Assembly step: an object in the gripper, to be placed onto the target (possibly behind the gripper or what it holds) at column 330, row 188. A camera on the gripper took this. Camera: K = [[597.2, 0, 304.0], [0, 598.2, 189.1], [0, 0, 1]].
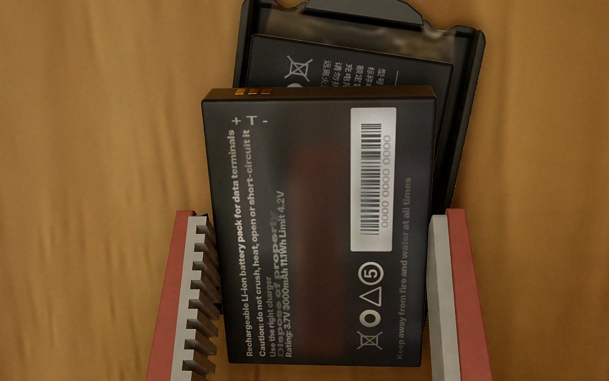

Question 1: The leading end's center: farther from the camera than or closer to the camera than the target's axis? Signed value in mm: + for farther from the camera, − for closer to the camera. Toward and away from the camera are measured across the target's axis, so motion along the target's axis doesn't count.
7.8
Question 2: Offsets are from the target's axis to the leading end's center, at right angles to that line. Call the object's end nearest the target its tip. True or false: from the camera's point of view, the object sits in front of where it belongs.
False
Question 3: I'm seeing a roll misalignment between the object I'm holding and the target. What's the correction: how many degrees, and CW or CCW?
9° CW
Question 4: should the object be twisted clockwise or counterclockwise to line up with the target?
clockwise
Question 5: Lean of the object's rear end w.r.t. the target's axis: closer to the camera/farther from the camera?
Farther
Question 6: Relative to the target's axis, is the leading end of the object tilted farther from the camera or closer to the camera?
Closer
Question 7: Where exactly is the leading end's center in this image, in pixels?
[322, 225]
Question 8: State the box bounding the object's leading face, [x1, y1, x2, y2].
[210, 84, 431, 342]
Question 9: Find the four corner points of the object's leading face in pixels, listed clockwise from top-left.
[210, 87], [431, 84], [417, 342], [234, 339]
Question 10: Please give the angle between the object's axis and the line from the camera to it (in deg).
28 degrees
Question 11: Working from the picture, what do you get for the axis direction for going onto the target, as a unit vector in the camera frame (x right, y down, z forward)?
[0.08, -0.24, 0.97]
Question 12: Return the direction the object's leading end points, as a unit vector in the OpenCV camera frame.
[0.07, -0.41, 0.91]
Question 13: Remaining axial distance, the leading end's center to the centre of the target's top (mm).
Can't tell exactly from nearly end-on: about 4 to 20 mm. A side view would help.
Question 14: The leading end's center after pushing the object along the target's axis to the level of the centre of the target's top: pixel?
[323, 218]
